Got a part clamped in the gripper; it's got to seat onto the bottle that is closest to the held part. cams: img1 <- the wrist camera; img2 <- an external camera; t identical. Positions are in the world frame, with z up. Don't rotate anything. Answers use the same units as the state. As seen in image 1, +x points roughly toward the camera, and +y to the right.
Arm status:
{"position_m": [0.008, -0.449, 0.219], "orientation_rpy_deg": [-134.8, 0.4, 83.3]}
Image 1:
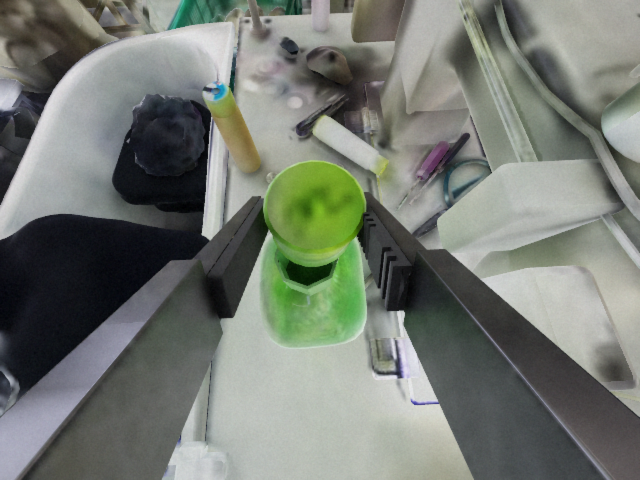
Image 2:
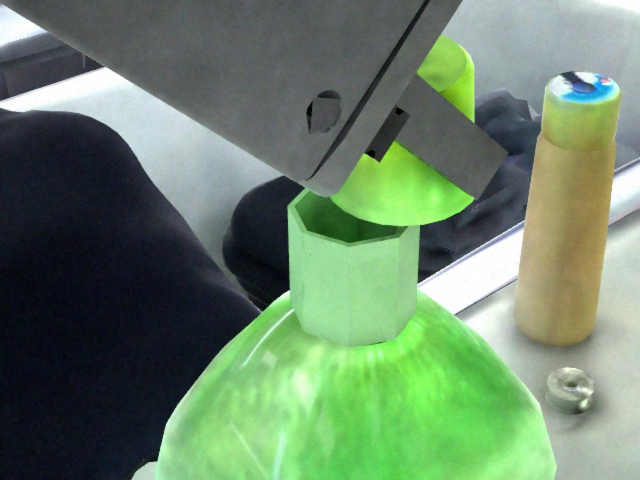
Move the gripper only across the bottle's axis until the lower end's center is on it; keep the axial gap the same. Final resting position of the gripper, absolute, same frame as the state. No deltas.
[0.020, -0.454, 0.219]
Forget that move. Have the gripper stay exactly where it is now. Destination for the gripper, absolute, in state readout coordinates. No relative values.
[0.008, -0.449, 0.219]
